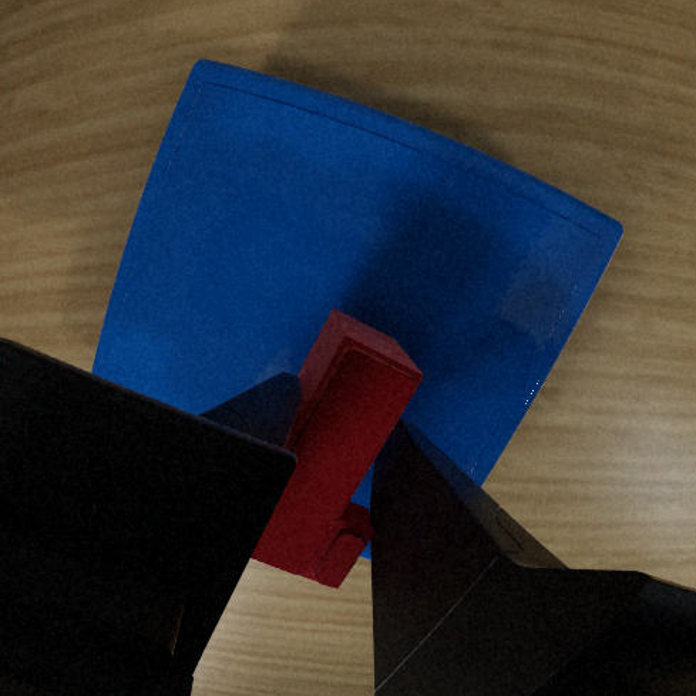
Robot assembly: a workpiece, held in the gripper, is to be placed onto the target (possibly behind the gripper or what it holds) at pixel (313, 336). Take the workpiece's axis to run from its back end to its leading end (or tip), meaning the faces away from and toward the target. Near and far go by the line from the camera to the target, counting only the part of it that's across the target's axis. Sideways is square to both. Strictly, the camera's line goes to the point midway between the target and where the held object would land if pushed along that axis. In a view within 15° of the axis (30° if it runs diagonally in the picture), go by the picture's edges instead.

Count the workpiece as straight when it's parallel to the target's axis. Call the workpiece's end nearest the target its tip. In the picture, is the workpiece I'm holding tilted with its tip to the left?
Yes
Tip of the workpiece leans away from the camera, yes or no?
Yes
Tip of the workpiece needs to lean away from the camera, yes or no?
No
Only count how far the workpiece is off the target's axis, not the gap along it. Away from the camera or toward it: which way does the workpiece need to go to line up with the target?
toward
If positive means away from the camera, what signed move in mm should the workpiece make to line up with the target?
-14 mm
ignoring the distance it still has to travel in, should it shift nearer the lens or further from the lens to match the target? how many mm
nearer the lens, 14 mm
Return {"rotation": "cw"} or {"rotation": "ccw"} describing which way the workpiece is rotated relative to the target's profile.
{"rotation": "cw"}
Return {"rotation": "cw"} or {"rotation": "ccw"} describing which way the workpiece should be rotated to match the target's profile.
{"rotation": "ccw"}
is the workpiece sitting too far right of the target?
yes
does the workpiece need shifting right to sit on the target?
no
